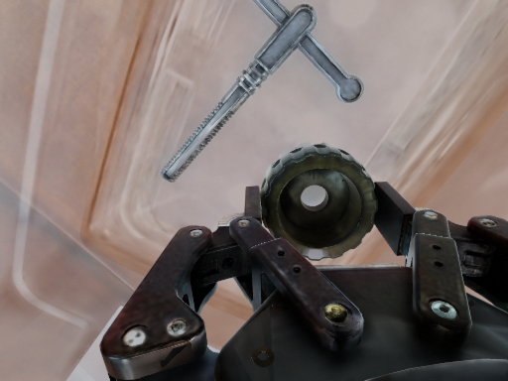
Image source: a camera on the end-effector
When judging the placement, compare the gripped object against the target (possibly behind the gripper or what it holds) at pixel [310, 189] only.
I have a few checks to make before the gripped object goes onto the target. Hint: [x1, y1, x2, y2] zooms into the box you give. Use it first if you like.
[230, 90, 400, 260]
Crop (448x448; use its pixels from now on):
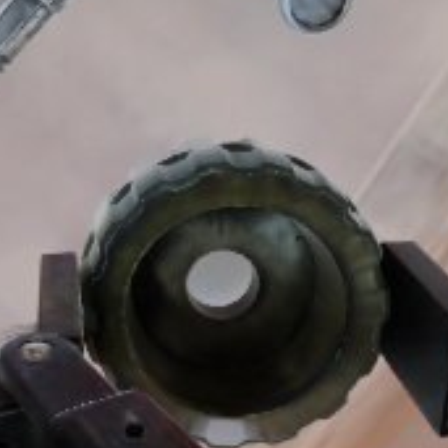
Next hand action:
Tilt the gripped object's rear end 7° away from the viewer, pivoting on its leading end. Then push it straight on.
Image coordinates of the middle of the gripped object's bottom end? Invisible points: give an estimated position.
(217, 272)
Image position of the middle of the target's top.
(212, 262)
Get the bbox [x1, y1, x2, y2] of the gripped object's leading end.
[81, 136, 357, 397]
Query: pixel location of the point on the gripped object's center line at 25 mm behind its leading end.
(231, 307)
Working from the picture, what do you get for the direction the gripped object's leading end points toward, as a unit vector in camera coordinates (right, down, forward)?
[0.07, -0.26, 0.96]
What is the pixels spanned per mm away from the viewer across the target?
4.0
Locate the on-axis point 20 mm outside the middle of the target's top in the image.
(224, 298)
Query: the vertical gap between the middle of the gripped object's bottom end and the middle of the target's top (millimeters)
6.6 mm
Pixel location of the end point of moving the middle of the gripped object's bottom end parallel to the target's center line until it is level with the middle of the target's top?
(214, 261)
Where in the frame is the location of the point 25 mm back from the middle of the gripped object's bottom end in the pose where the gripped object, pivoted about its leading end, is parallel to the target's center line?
(233, 322)
